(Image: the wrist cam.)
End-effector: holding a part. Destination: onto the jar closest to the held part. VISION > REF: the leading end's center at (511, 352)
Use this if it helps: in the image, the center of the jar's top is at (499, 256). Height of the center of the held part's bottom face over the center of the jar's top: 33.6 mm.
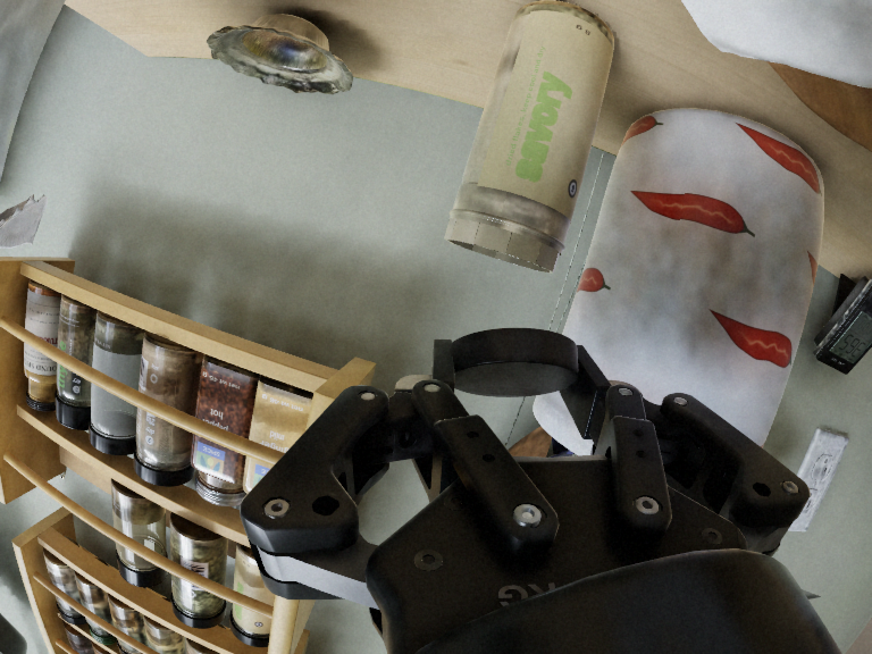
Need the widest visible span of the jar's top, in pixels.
114

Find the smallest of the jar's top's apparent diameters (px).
8

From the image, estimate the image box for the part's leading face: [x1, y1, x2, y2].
[446, 327, 576, 371]

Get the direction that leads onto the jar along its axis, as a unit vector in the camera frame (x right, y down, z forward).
[0.29, -0.95, -0.13]

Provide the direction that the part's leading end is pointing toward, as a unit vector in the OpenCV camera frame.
[0.04, -0.92, 0.39]

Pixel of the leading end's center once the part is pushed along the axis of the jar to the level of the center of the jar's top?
(538, 268)

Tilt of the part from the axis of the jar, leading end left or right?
Left

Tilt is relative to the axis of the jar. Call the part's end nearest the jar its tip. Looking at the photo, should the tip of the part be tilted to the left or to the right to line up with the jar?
To the right.

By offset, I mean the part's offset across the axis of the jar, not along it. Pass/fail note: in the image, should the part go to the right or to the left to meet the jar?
To the left

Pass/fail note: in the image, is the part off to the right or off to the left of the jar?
Off to the right

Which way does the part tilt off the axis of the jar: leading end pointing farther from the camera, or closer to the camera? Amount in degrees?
29 deg farther

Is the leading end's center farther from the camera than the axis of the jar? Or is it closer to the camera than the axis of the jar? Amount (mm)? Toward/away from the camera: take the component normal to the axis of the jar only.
Unclear from this view: probably between 11.0 mm closer and 12.0 mm farther. A closer look or another angle would help.
